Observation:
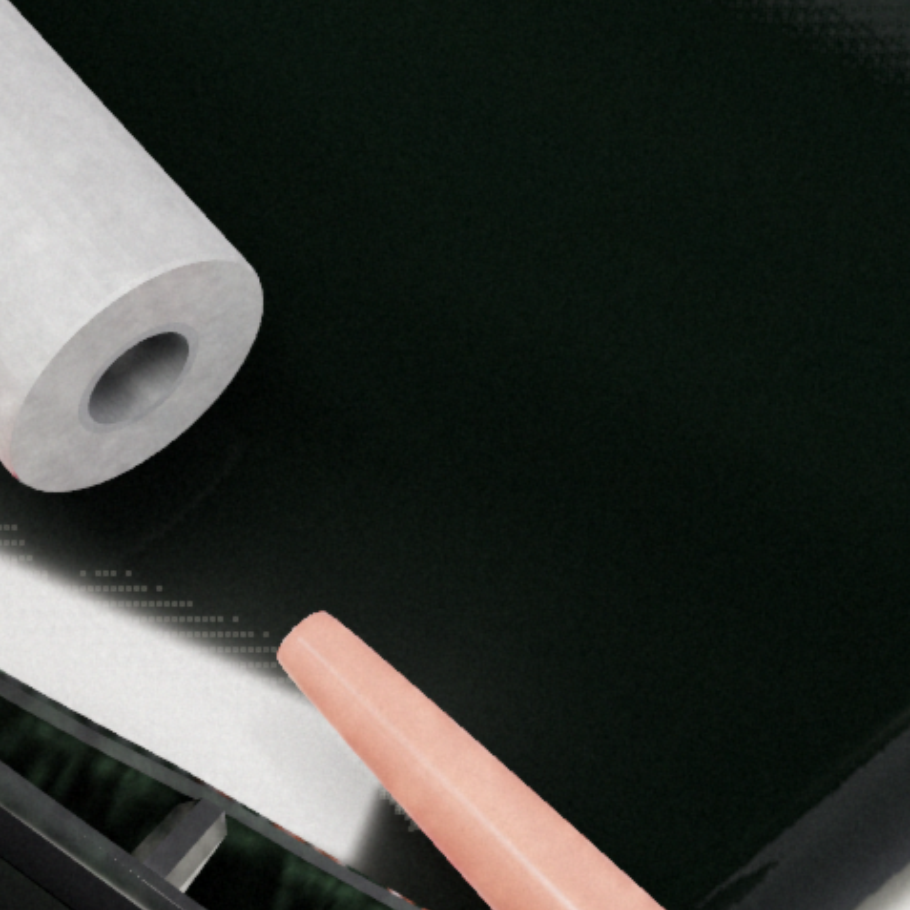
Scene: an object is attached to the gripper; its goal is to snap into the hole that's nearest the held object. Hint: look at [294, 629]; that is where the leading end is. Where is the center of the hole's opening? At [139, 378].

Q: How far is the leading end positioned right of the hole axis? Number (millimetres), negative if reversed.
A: -4.3

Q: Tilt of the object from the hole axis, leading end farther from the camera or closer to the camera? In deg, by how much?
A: Closer, 4.1 degrees

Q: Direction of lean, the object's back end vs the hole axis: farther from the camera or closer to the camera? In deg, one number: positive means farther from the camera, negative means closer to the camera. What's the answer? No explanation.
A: 4.1

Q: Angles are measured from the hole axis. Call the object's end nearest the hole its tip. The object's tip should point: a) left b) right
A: b

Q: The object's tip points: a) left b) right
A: a

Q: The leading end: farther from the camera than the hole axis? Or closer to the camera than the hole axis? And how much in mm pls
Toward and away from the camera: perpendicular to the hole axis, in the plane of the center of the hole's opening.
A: Farther, 3.0 mm

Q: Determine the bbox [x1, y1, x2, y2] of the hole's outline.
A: [88, 332, 188, 424]

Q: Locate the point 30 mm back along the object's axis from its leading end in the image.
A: [525, 862]

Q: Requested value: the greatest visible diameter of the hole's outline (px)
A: 124 px

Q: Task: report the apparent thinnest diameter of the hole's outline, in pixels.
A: 58 px

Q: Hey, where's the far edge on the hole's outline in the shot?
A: [157, 400]

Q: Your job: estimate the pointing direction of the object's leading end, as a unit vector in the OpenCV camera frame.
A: [-0.68, -0.68, 0.28]

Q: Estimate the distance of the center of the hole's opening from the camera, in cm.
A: 28.0 cm

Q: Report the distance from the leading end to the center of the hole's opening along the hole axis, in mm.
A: 27.7 mm

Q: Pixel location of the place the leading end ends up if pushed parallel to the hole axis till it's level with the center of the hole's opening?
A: [113, 420]
